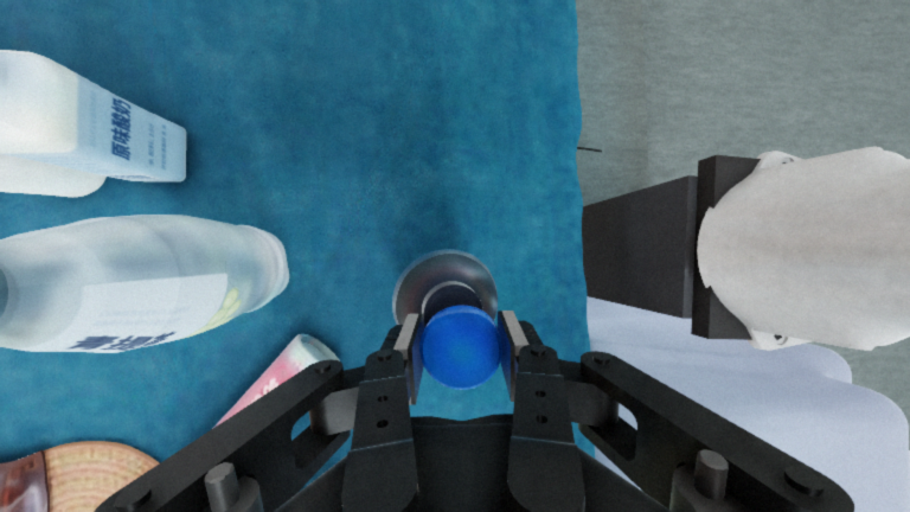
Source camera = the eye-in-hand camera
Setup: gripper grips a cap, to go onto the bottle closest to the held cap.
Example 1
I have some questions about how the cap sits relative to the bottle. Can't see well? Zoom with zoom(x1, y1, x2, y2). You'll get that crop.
zoom(340, 200, 540, 400)
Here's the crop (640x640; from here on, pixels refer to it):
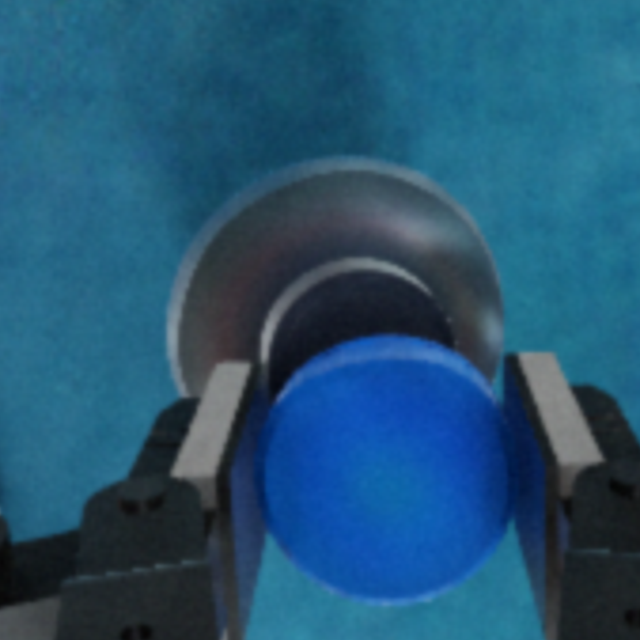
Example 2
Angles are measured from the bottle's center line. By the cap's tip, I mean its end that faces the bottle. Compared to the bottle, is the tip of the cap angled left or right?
Right.
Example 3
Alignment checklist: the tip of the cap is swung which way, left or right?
right
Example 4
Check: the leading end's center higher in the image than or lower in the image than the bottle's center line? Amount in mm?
lower, 11.1 mm
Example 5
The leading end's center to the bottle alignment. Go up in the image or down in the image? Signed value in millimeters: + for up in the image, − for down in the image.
11.1
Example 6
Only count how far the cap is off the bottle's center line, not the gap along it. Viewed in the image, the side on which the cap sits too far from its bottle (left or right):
Right
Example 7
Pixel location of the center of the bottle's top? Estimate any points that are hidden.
(366, 367)
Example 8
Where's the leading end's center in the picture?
(386, 449)
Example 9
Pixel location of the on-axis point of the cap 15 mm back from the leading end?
(388, 481)
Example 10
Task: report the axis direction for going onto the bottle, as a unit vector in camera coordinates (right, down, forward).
[-0.12, 0.00, 0.99]
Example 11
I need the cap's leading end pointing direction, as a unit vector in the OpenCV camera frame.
[0.00, -0.02, 1.00]
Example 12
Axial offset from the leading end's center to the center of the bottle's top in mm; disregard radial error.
Can't tell exactly when looking along the axis: about 0 to 12 mm. A side view would help.
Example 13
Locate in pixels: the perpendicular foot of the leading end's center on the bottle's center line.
(367, 370)
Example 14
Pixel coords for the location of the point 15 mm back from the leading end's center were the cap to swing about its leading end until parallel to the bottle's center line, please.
(403, 478)
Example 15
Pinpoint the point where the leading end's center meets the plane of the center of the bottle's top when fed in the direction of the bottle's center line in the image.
(384, 445)
